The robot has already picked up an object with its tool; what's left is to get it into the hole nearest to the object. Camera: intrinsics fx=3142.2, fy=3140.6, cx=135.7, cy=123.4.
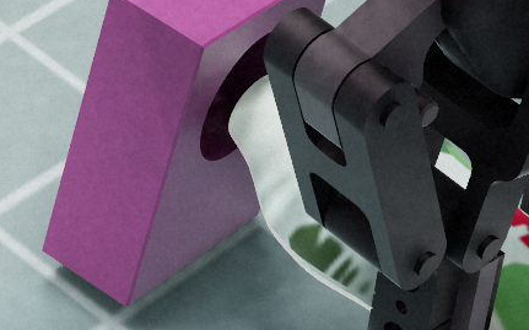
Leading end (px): (256, 103)
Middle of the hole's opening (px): (246, 95)
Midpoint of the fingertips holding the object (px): (497, 300)
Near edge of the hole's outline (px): (223, 81)
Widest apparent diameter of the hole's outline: 151 px
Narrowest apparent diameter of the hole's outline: 53 px
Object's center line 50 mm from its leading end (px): (426, 245)
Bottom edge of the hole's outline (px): (206, 159)
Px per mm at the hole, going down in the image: 4.8
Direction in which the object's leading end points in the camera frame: [-0.66, -0.57, 0.49]
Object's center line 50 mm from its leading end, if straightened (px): (453, 227)
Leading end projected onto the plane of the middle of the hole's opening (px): (249, 99)
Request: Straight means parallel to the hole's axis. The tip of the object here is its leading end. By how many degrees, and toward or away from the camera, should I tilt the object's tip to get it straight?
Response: 8 degrees, toward the camera.
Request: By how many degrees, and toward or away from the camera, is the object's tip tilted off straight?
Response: 8 degrees, away from the camera.
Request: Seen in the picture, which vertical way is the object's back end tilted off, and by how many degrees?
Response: Down, 7°
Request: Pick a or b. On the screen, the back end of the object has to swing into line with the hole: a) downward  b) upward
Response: b
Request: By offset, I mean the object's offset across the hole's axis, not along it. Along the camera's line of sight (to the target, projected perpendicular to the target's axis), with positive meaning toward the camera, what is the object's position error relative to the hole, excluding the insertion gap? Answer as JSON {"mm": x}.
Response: {"mm": -3}
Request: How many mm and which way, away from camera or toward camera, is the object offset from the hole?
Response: 3 mm away from the camera.
